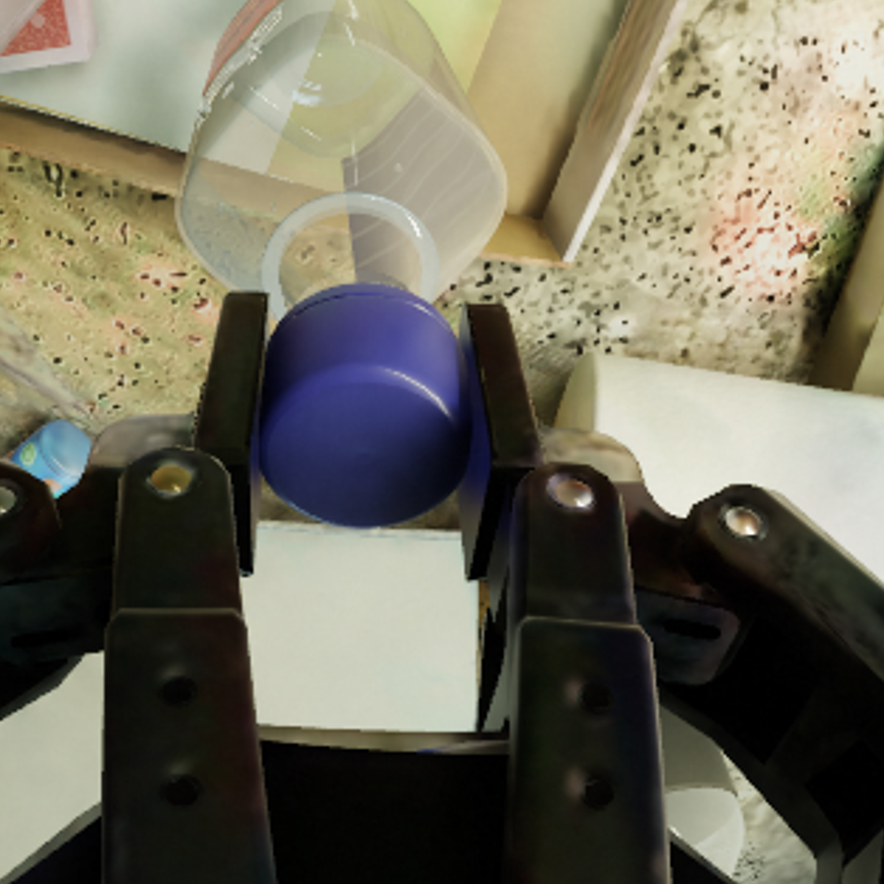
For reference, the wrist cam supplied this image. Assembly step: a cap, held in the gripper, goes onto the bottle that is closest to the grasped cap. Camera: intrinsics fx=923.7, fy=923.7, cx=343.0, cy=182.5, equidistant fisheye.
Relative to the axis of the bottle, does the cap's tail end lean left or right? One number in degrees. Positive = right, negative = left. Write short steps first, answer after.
Leading end at (363, 363)
20 mm back along its center line: (364, 450)
If it were straight, that would be at (373, 450)
The difference has a component of 9.6 px left
At about 7.65 px/mm, that's 9.6 / 7.65 = 1.3 mm
Its tail end leans asin(1.3 / 20) = 4° that way, so its leading end points right
Answer: -4

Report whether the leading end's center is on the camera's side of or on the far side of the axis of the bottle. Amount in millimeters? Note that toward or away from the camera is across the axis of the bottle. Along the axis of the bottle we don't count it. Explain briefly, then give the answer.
Leading end at (363, 363), bottle at (356, 329)
Gap along the axis ≈ 17.4 mm
Pushed straight on, it lands at (355, 302)
Its miss has a component of 26.8 px towards the camera
Scale that way ≈ 5.05 px/mm
Offset = 26.8 / 5.05 = 5.3 mm
Answer: 5.3 mm to the camera's side
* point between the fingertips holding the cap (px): (363, 348)
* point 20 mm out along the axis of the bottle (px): (365, 402)
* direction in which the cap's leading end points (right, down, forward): [0.01, -0.41, 0.91]
